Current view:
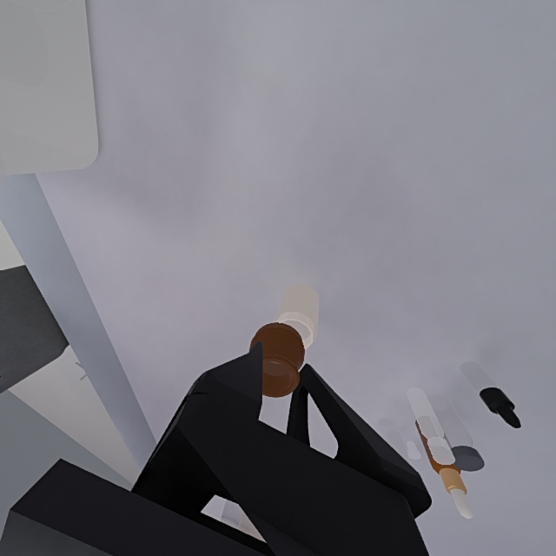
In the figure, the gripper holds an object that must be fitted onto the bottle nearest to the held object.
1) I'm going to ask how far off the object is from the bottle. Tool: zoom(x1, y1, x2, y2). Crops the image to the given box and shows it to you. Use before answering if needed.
zoom(210, 290, 350, 430)
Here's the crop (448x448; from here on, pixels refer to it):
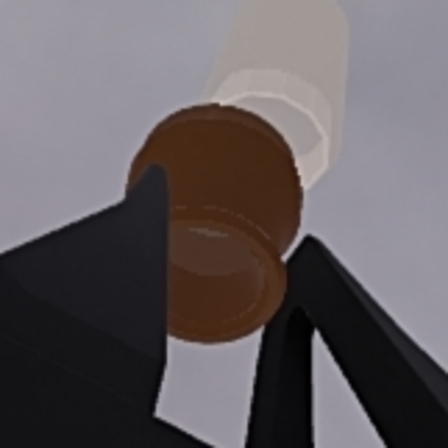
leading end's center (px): (217, 172)
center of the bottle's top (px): (264, 145)
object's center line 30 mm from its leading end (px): (202, 268)
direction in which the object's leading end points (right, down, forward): [0.10, -0.33, 0.94]
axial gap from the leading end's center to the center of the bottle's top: 18.1 mm
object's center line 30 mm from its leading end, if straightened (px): (185, 273)
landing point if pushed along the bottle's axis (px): (231, 127)
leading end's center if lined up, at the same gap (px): (253, 193)
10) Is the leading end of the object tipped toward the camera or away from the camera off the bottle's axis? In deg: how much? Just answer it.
away, 5°
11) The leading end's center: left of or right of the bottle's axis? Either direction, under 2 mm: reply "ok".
left
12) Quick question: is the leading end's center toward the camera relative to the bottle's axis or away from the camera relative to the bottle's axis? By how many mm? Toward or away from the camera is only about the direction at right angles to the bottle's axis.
toward, 2.8 mm
